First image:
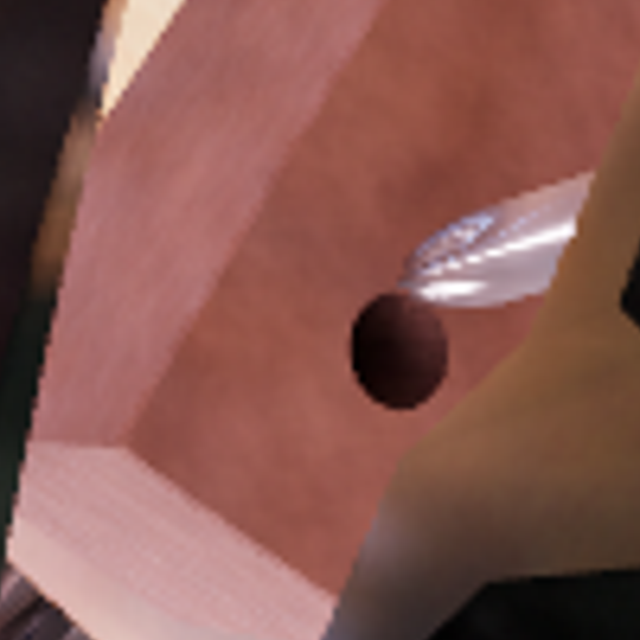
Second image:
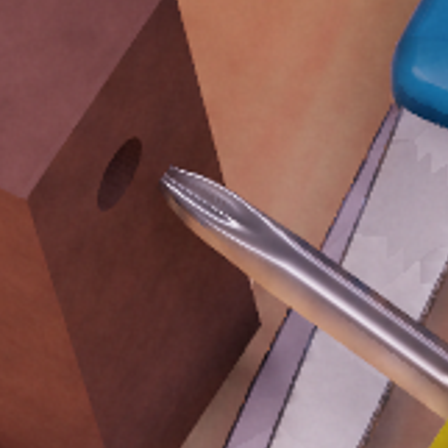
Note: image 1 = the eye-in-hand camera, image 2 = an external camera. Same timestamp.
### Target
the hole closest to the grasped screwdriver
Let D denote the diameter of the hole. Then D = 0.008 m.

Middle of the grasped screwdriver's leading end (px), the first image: [411, 280]
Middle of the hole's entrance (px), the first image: [399, 351]
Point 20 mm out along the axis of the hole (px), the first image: [585, 342]
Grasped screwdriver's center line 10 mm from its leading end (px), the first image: [523, 245]
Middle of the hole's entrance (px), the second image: [119, 174]
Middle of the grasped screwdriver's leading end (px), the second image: [164, 176]
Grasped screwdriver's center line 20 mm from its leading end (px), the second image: [329, 297]
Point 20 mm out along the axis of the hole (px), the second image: [294, 262]
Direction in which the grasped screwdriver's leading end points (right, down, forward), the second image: [-0.80, -0.59, 0.14]
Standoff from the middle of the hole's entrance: 3 mm
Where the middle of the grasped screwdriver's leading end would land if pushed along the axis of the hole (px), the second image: [140, 164]
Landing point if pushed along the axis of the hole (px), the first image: [389, 282]
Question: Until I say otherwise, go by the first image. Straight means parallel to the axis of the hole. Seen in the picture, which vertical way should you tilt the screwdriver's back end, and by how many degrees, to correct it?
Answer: Down, 9°
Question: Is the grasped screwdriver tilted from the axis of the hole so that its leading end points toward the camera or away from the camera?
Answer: Toward
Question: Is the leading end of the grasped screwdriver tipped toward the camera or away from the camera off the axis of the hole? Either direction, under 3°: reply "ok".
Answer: Toward
